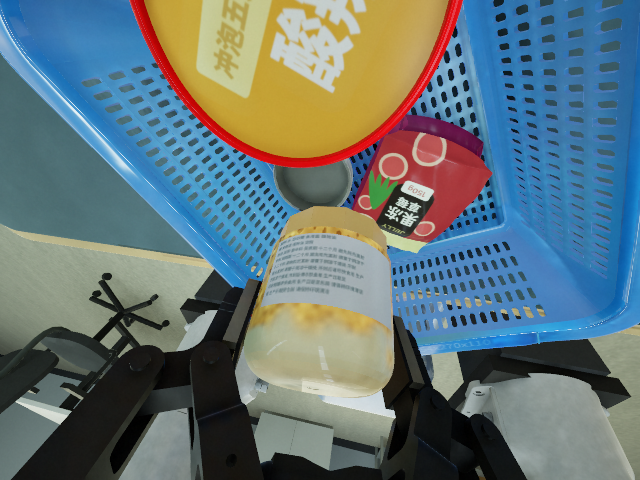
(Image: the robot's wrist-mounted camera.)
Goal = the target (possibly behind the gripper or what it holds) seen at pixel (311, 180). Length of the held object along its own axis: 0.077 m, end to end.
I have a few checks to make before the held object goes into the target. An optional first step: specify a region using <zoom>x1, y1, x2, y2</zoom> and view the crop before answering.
<zoom>200, 90, 570, 460</zoom>
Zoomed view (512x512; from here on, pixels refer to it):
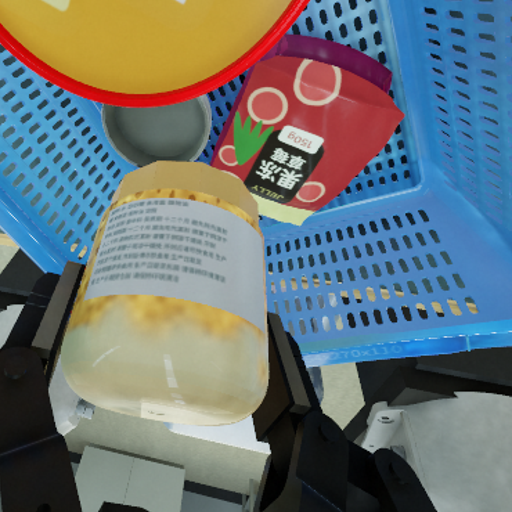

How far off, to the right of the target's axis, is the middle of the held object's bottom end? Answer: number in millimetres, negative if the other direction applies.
+30

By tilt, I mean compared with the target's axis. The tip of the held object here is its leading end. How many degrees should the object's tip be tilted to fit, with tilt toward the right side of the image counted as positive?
7.2°

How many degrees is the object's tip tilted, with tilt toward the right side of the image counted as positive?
-7.2°

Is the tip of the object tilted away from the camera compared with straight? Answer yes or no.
no
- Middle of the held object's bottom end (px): [184, 211]
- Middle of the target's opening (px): [154, 125]
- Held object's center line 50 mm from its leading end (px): [168, 324]
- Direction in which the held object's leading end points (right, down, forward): [0.14, -0.79, 0.60]
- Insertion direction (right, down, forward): [0.20, -0.61, 0.77]
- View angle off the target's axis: 28.0 degrees
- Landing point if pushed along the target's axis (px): [204, 132]
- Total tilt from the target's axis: 14.7 degrees
